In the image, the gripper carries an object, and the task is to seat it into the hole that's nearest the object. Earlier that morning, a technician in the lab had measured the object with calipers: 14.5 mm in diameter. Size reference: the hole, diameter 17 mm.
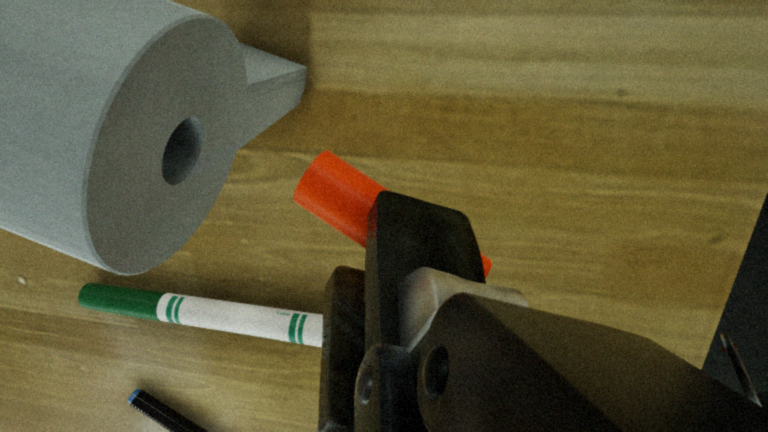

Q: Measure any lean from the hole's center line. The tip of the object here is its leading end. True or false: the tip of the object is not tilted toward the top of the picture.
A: False

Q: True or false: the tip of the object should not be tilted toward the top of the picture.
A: True

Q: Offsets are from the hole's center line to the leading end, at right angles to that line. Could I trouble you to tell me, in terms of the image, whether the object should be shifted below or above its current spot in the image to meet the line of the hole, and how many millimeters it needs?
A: Below, 5.3 mm
